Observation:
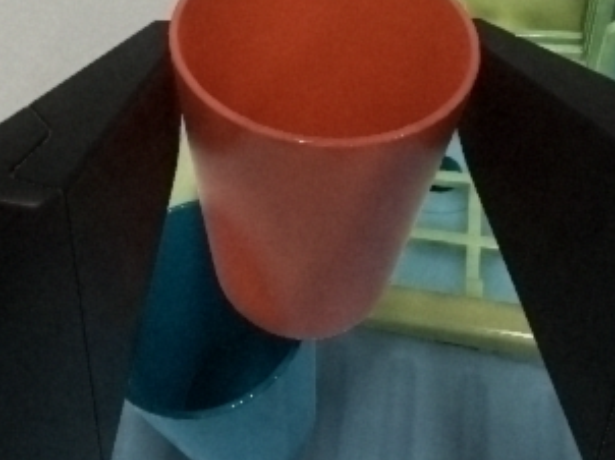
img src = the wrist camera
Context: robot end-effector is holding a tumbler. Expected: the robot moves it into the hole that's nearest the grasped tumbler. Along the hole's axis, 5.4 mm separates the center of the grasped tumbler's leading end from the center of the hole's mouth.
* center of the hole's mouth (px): (199, 295)
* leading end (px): (301, 256)
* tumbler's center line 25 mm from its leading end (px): (310, 163)
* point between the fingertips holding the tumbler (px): (308, 52)
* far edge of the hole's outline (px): (175, 209)
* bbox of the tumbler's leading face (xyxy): [213, 184, 389, 342]
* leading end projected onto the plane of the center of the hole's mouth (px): (305, 271)
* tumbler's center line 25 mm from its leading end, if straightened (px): (281, 172)
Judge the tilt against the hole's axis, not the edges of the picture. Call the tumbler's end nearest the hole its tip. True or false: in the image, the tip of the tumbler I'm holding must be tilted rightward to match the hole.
True
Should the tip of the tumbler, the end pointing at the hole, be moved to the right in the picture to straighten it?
Yes
